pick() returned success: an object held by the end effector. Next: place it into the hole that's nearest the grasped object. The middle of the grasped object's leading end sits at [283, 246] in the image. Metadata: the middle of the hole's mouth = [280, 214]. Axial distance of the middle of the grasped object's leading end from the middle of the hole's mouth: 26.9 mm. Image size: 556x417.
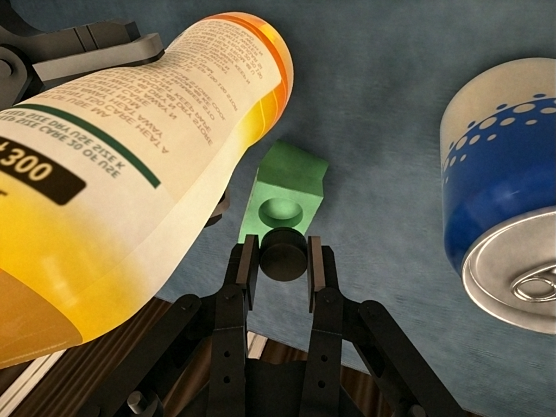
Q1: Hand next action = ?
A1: Swing the object's rear end 14.8° further from the camera, pivoting on its leading end. Move the object 3.3 mm to the left and 1.5 mm nearer to the camera. Then guide it straight in.

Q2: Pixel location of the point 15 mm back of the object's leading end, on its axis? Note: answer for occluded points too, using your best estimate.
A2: [283, 261]

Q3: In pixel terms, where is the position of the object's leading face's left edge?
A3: [260, 245]

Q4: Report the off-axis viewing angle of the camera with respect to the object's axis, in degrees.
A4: 35.4°

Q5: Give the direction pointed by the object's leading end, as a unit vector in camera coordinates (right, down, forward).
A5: [0.02, -0.47, 0.88]

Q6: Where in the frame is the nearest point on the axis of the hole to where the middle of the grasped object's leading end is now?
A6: [278, 244]

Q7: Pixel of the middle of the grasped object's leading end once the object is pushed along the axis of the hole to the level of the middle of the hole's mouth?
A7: [285, 216]

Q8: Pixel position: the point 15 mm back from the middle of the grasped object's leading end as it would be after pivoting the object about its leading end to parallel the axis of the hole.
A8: [282, 266]

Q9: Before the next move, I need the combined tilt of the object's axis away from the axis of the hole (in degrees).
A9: 14.9°
